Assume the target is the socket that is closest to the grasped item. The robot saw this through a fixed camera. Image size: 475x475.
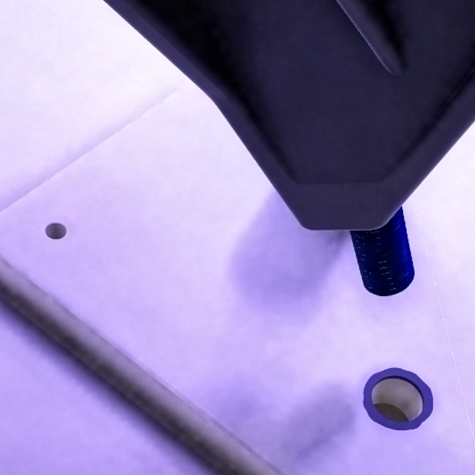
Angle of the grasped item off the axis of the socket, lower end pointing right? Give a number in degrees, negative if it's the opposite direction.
22
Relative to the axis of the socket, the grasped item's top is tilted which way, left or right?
left
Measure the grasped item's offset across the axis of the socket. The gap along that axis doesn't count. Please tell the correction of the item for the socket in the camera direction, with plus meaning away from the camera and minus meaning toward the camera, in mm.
-7.5 mm
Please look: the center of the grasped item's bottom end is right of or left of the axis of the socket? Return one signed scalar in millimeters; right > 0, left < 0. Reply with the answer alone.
-8.9
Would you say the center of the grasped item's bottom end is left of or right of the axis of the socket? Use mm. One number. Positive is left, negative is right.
8.9
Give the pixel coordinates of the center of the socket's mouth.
[398, 398]
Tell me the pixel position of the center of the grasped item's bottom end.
[388, 277]
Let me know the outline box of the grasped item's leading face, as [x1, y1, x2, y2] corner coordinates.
[362, 258, 415, 297]
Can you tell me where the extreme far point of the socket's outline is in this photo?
[406, 377]
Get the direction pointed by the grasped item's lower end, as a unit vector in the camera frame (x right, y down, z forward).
[0.12, 0.64, 0.76]
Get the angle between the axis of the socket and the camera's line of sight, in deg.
33 degrees
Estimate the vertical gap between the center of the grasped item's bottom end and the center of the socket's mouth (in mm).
18.9 mm
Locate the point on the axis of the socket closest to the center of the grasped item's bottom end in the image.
[427, 336]
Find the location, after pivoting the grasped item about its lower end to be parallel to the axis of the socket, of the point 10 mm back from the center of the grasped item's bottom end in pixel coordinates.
[404, 237]
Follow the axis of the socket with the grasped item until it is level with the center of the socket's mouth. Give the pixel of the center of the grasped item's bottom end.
[363, 343]
